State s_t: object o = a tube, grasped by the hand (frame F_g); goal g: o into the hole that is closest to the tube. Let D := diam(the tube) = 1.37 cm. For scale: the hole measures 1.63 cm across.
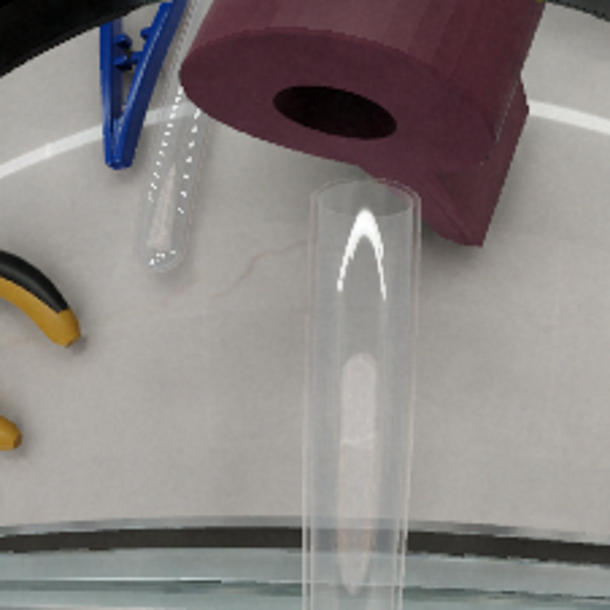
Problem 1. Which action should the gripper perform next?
Tilt the tube's tail end 13° to the left and 11° away from the viewer, pivoting on its leading end. Move the tube 7.5 mm to the left. Then guide it straight in.
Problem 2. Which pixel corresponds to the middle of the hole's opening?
[334, 114]
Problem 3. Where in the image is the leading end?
[365, 199]
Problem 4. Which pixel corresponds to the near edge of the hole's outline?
[340, 89]
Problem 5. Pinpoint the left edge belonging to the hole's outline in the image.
[272, 101]
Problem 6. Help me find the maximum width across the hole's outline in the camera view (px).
127
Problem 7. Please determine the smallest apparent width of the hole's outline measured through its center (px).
46
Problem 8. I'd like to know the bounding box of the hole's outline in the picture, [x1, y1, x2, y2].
[273, 85, 396, 139]
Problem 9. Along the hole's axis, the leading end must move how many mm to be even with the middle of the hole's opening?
12.0 mm
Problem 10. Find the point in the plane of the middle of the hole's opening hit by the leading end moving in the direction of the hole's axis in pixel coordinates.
[391, 127]
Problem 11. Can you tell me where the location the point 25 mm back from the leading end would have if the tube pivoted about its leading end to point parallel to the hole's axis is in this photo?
[312, 371]
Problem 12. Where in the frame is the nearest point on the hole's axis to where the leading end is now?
[308, 186]
